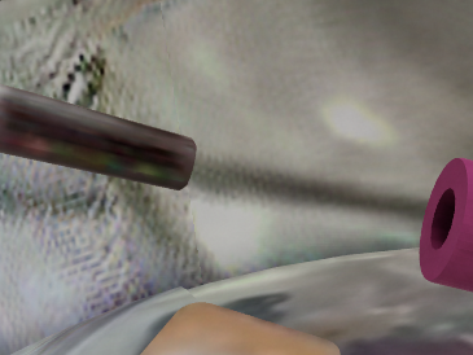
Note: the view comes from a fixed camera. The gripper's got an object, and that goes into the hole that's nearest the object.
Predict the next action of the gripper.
Tilt the object's back end 3.0 degrees towards the camera, pivoting on its leading end. Shift the object 0.9 mm up in the image and 2.4 mm towards the camera. Then push it straight in.
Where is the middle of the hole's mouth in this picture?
x=442, y=219
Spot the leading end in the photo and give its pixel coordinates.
x=190, y=165
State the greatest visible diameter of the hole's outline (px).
63 px
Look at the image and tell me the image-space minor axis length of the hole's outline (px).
19 px
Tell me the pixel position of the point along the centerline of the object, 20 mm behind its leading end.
x=42, y=128
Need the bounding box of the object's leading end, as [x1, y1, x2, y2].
[182, 139, 198, 191]
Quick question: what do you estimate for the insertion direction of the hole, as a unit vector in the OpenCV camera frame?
[0.96, 0.22, 0.16]
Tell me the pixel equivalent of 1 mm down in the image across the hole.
7.5
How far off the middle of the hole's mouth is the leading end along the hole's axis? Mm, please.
34.4 mm
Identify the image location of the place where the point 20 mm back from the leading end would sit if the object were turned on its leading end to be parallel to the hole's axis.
x=43, y=130
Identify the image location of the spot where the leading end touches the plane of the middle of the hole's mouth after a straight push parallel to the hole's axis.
x=435, y=224
